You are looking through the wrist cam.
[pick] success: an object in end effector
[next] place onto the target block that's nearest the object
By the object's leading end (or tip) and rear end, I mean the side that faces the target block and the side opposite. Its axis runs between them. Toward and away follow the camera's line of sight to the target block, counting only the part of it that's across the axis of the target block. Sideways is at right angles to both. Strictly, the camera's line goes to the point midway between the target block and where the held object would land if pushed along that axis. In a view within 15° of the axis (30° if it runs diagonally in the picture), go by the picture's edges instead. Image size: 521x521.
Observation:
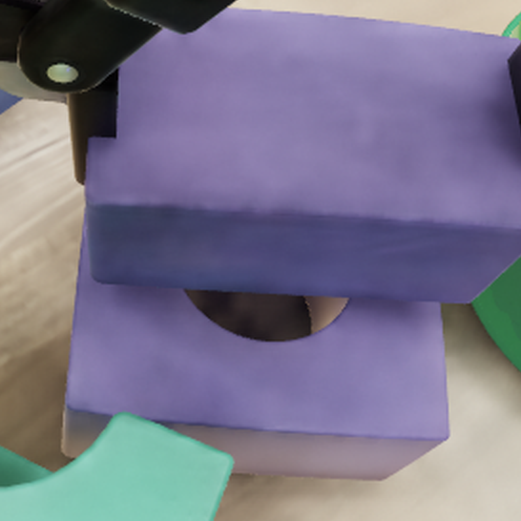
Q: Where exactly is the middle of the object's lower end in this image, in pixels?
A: (288, 204)

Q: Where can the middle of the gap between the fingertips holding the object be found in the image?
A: (295, 166)

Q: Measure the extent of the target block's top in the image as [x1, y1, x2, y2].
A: [61, 83, 453, 443]

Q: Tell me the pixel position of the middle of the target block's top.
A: (267, 251)

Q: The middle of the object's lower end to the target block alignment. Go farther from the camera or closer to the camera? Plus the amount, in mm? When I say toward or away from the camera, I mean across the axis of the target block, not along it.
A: closer, 6.0 mm

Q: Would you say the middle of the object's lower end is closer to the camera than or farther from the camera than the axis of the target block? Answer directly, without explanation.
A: farther

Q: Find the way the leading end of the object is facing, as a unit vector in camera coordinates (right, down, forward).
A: [-0.04, 0.39, 0.92]

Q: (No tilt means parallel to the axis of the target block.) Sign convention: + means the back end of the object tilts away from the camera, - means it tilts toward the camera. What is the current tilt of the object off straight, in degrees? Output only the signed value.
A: -6

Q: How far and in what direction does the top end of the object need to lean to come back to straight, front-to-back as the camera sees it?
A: 6° away from the camera

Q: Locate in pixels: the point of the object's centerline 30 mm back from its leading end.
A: (321, 129)

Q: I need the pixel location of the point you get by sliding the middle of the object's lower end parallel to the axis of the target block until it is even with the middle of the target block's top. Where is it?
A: (277, 229)

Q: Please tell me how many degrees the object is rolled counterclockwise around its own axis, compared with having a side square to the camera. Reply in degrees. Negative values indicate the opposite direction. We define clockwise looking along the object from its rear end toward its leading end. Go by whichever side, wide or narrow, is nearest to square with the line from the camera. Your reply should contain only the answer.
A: 23

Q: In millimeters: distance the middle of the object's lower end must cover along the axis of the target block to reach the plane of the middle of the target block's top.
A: 10.0 mm

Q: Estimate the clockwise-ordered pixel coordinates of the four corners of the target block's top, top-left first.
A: (97, 83), (423, 125), (453, 443), (61, 413)

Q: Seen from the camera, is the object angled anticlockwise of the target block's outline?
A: Yes
